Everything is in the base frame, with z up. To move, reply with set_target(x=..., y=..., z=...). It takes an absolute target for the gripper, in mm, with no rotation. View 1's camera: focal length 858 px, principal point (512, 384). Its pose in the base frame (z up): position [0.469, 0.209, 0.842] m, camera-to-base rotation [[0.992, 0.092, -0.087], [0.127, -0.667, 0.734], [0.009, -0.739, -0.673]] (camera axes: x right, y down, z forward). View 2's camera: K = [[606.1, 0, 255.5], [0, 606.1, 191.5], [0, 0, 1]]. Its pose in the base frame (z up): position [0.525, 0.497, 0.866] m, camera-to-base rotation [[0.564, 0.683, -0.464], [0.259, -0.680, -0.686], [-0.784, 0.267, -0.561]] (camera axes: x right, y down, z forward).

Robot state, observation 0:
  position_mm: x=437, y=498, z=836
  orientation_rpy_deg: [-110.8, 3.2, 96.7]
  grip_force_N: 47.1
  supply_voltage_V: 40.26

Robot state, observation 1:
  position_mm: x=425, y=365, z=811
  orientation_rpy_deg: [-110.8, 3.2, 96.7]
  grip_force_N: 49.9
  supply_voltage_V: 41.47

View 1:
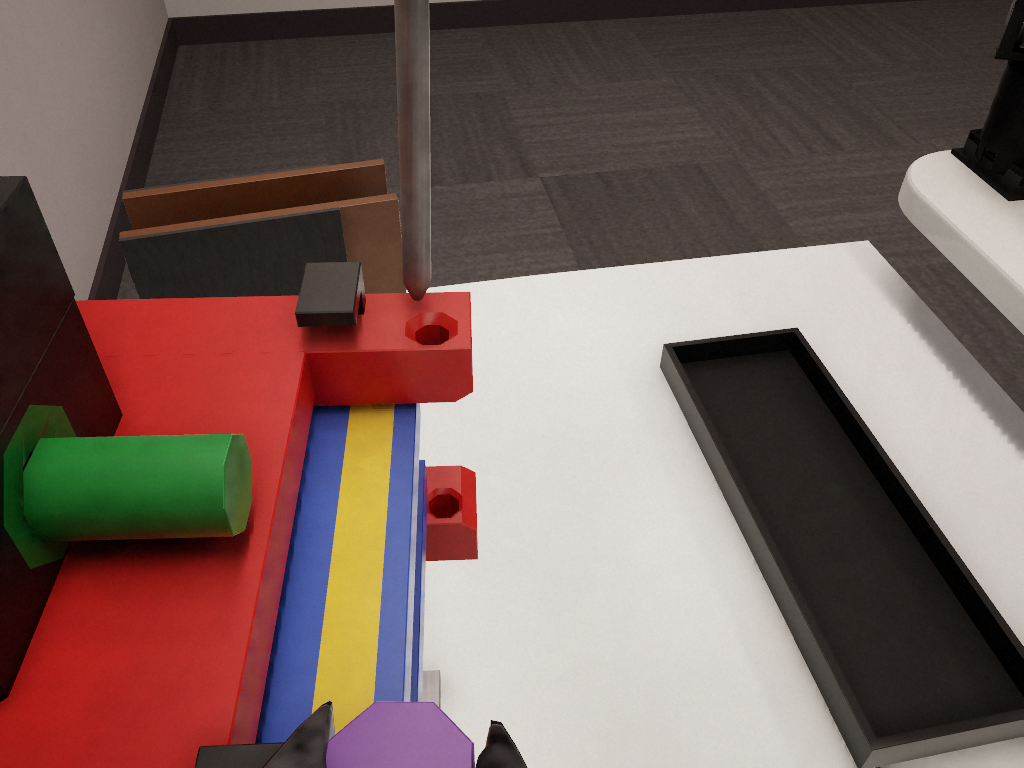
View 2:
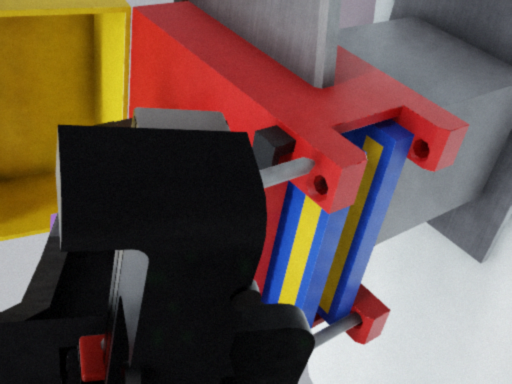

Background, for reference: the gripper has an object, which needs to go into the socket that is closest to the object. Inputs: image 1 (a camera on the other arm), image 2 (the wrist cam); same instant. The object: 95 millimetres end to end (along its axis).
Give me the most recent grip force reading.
49.9 N
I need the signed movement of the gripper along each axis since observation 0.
x=-12, y=-133, z=-25
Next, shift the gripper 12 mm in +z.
set_target(x=425, y=365, z=823)
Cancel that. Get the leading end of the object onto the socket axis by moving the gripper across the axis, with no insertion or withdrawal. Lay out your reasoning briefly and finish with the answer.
Now at x=425, y=365, z=811
Move by x=5, y=-8, z=0
x: 425 + 5 = 430
y: 365 - 8 = 357
z: 811 + 0 = 811
Answer: set_target(x=430, y=357, z=811)
